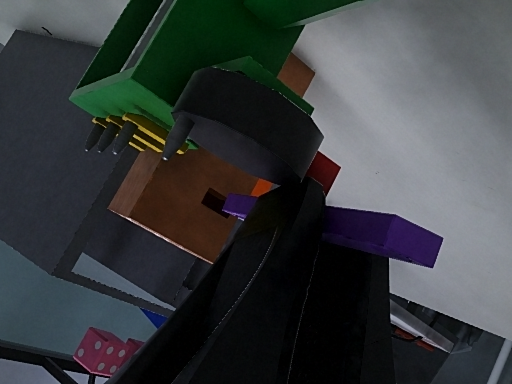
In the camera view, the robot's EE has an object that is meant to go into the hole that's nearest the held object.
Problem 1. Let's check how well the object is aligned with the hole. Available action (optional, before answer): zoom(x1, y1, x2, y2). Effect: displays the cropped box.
zoom(150, 120, 290, 260)
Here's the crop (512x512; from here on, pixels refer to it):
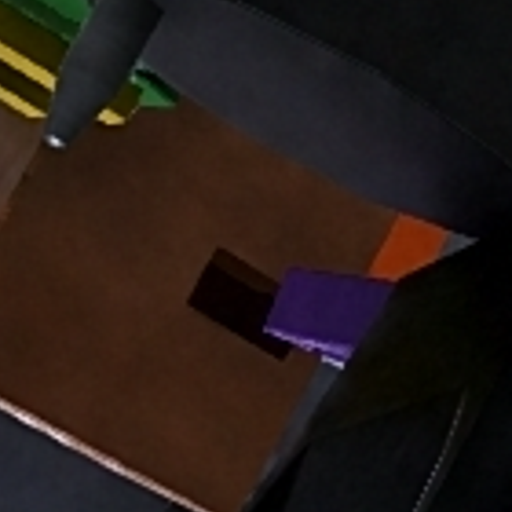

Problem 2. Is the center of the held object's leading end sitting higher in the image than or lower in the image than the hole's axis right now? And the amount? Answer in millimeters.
0 mm

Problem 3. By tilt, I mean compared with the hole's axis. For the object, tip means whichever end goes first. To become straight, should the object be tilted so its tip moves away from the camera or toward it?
It should be tilted so its tip moves toward the camera.

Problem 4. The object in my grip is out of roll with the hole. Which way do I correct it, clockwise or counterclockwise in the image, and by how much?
Clockwise, by 7°.

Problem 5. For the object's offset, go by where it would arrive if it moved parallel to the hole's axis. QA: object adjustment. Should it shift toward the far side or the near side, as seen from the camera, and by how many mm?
Far side, 4 mm

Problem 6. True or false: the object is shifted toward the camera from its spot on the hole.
True

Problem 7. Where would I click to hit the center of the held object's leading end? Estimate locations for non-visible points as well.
(333, 323)

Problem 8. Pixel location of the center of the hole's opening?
(251, 304)

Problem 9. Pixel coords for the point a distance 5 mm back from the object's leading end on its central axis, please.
(354, 327)

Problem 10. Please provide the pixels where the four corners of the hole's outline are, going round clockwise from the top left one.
(217, 244), (314, 305), (283, 362), (185, 303)

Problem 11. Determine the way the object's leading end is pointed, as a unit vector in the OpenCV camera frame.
[-0.39, -0.04, 0.92]

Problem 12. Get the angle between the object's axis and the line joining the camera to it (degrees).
22 degrees

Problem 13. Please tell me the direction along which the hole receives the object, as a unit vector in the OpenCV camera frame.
[-0.49, -0.09, 0.87]

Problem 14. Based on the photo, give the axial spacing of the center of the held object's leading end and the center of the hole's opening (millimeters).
25 mm

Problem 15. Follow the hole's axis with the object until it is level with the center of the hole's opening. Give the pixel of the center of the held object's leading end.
(216, 293)

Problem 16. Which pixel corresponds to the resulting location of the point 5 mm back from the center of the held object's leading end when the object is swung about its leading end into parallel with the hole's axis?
(361, 330)
